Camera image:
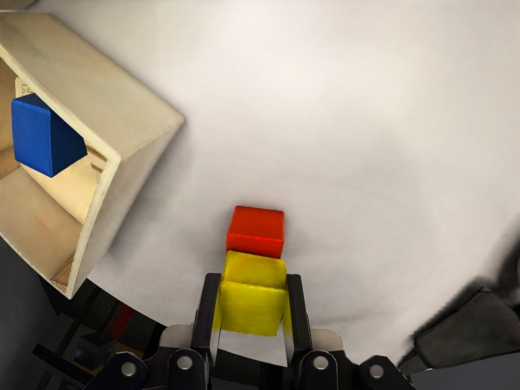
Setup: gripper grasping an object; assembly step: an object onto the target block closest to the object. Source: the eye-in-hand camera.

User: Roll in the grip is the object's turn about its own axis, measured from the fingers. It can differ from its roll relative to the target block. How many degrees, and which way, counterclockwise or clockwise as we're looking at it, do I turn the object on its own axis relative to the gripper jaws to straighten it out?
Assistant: 10 degrees counterclockwise
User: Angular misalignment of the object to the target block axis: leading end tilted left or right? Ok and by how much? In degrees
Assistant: left, 4°
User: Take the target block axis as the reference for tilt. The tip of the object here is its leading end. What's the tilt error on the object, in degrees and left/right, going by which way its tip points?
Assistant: 4° left
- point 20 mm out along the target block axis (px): (248, 287)
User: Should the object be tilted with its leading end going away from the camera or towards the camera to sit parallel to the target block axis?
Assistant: towards
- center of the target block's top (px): (252, 258)
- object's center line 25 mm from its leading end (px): (250, 308)
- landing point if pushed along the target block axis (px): (252, 270)
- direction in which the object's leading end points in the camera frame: [-0.02, -0.28, 0.96]
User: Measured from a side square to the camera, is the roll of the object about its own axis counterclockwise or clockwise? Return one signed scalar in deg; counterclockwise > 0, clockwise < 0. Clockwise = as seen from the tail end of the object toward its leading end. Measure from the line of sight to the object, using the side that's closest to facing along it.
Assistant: -11
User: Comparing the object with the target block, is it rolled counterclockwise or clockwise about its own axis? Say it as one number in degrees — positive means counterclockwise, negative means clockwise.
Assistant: -6
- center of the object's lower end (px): (251, 278)
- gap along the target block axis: 5.6 mm
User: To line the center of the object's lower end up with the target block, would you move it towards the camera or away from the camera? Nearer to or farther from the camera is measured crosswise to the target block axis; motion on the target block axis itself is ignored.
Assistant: towards
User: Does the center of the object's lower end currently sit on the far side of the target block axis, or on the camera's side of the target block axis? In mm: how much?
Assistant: far side, 9.2 mm
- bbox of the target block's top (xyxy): [225, 233, 284, 280]
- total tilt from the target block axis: 14°
